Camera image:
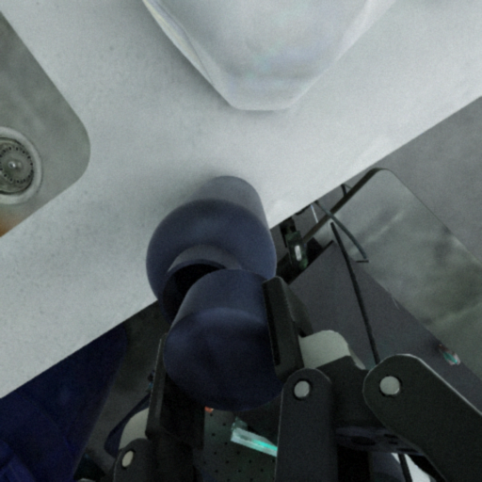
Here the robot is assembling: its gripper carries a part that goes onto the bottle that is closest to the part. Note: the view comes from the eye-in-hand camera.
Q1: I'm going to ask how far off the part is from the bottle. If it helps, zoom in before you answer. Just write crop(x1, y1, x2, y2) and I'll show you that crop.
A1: crop(80, 120, 380, 420)
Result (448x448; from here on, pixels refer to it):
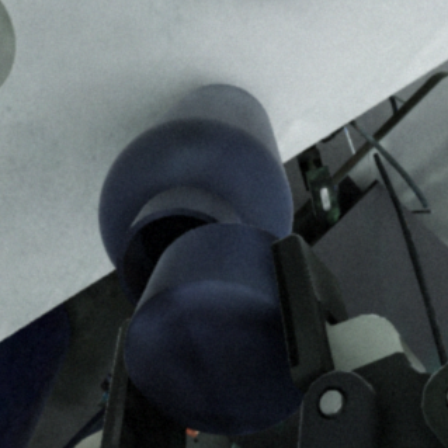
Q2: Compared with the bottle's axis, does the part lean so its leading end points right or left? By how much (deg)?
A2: Right, 3°
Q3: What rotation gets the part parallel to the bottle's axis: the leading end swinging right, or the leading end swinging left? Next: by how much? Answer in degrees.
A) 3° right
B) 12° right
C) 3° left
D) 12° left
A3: C
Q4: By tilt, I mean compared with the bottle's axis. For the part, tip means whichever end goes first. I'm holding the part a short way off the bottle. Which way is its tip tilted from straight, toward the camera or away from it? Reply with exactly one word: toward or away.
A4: toward
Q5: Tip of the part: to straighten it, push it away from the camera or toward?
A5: Away
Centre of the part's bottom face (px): (232, 291)
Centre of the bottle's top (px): (180, 269)
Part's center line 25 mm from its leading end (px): (219, 358)
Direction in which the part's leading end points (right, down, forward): [0.10, -0.38, 0.92]
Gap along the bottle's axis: 9.5 mm
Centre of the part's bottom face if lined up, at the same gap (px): (175, 284)
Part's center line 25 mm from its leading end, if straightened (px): (229, 346)
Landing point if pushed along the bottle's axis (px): (233, 276)
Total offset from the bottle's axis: 15.1 mm
